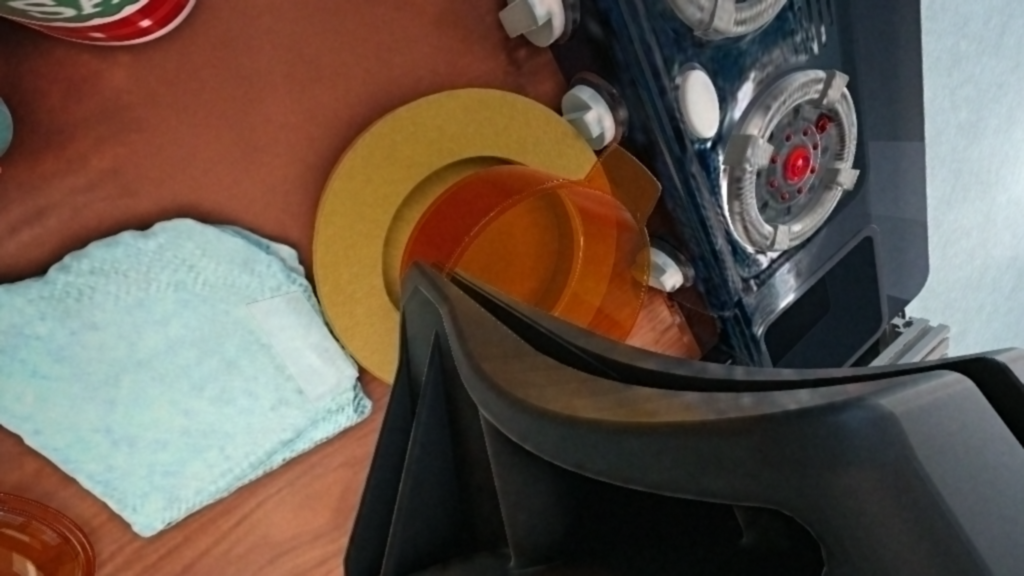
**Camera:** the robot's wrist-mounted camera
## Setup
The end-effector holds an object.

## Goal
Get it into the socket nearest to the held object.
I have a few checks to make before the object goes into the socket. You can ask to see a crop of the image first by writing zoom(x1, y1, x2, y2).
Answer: zoom(310, 120, 660, 470)
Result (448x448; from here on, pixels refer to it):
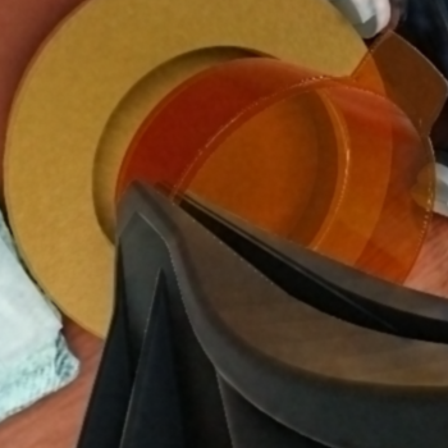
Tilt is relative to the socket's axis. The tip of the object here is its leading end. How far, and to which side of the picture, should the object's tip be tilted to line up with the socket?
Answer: 7° to the right
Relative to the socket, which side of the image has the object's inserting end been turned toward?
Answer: Left
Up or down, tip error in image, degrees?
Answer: Up 7°
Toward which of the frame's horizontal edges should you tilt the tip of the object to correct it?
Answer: Toward the bottom edge
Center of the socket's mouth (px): [226, 181]
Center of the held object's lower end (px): [244, 192]
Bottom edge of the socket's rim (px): [228, 296]
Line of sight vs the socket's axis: 25 degrees
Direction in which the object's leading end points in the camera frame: [-0.50, -0.41, 0.77]
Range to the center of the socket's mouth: 18.1 cm
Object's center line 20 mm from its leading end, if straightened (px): [270, 211]
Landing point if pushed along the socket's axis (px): [227, 179]
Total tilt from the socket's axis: 10 degrees
